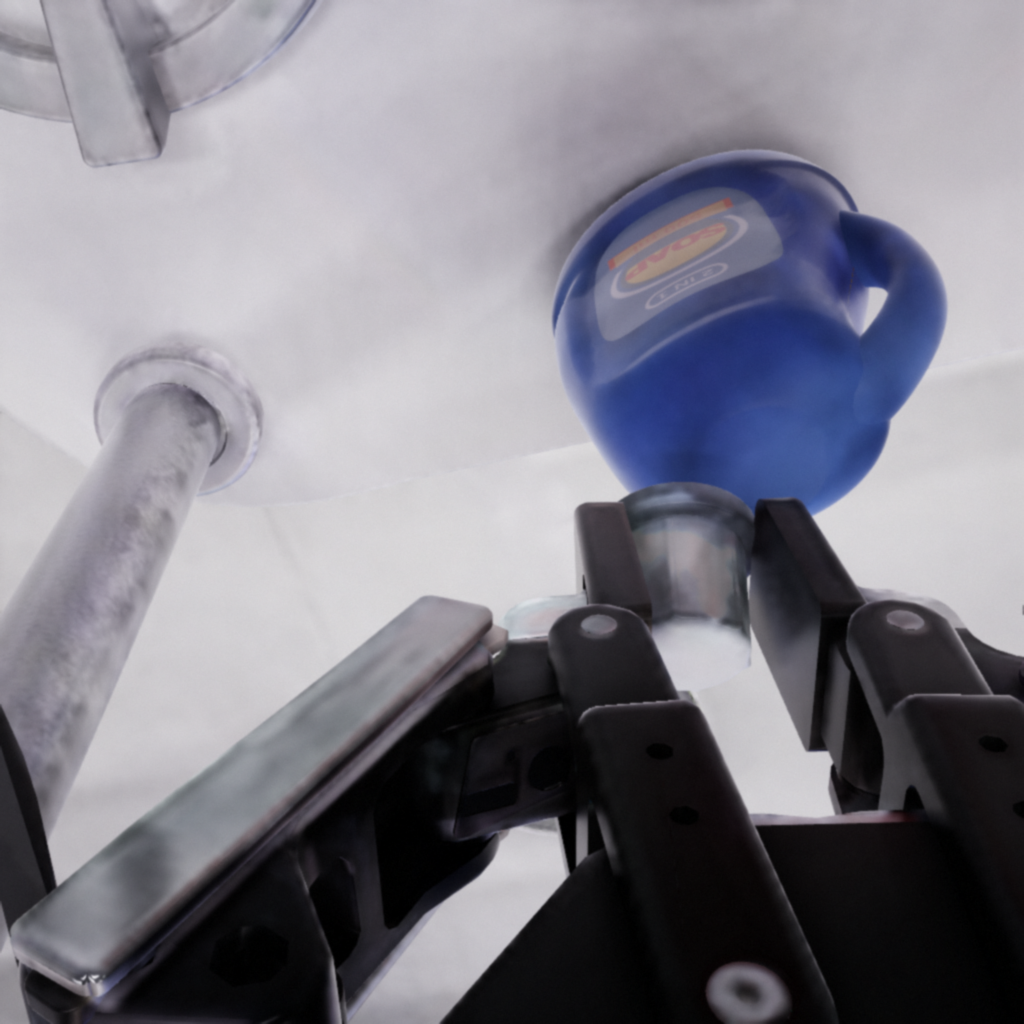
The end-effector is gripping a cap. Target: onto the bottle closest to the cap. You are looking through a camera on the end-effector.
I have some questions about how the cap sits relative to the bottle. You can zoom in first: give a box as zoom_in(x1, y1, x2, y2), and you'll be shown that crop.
zoom_in(430, 160, 970, 700)
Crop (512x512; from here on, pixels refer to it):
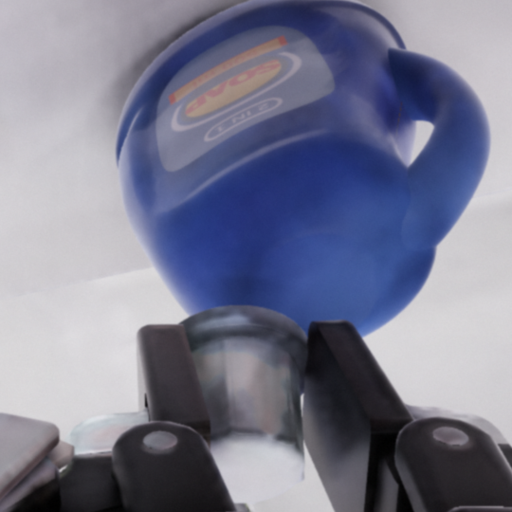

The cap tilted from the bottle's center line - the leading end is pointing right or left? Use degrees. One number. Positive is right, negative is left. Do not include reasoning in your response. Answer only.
7

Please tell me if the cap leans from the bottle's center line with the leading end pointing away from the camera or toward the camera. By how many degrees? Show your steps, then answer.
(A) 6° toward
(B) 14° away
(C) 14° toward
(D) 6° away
Leading end at (233, 356)
20 mm back along its center line: (241, 451)
If it were straight, that would be at (249, 427)
The difference has a component of 23.8 px away from the camera
At about 5.03 px/mm, that's 23.8 / 5.03 = 4.7 mm
Its back end leans asin(4.7 / 20) = 14° that way, so its leading end points toward the camera
Answer: C

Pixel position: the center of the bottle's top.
(317, 291)

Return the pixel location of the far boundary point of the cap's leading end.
(252, 401)

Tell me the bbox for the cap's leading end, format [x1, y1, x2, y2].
[157, 303, 311, 403]

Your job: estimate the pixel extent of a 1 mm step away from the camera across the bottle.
4.7

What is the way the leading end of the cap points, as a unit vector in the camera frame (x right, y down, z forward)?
[0.04, -0.74, 0.67]

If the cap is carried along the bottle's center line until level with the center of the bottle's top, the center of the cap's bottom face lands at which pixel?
(224, 316)

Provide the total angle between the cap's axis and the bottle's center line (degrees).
15
